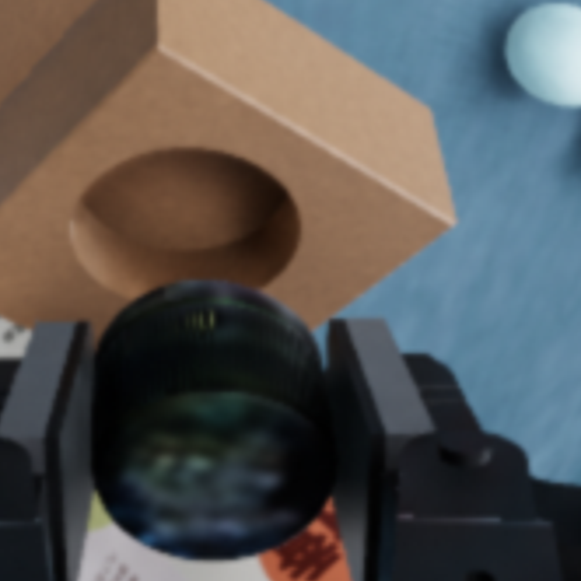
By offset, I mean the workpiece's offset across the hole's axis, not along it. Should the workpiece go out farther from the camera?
Yes

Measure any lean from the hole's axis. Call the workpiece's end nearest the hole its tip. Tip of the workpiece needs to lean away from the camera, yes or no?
No

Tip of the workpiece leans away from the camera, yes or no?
Yes

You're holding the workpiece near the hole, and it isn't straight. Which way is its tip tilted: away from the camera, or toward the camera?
away

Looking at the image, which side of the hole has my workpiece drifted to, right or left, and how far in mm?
Right, 2.3 mm
